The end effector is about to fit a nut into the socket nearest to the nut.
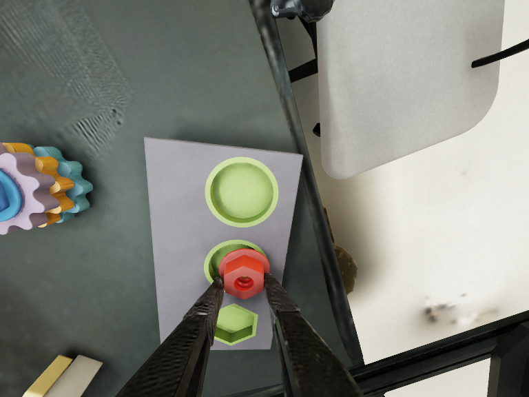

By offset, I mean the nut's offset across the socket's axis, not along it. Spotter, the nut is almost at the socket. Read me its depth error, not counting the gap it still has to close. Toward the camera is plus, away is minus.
+1.7 mm
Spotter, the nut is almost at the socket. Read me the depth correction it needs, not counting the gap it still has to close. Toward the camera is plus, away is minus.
-1.7 mm
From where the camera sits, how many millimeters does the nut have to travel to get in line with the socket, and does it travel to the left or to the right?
5.6 mm, to the left
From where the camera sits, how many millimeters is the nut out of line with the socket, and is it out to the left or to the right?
5.6 mm, to the right
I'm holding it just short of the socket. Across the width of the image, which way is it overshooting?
To the right.
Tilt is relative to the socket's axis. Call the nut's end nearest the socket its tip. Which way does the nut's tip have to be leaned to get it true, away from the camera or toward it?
Away
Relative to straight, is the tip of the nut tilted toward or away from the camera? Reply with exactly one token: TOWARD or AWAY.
TOWARD
